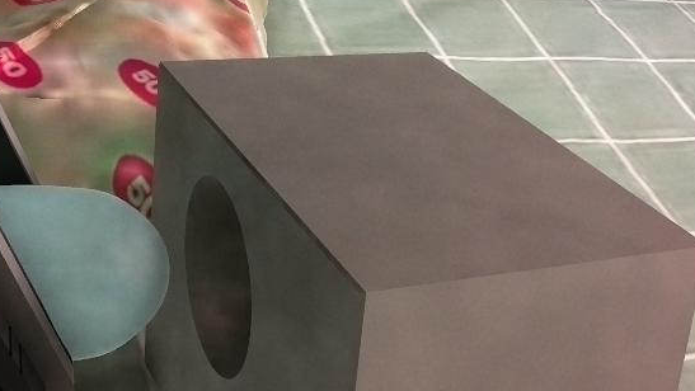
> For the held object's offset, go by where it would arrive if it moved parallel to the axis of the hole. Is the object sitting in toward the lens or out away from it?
out
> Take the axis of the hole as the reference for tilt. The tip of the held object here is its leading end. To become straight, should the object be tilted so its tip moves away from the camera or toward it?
It should be tilted so its tip moves away from the camera.
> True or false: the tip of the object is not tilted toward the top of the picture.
True
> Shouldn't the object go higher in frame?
No
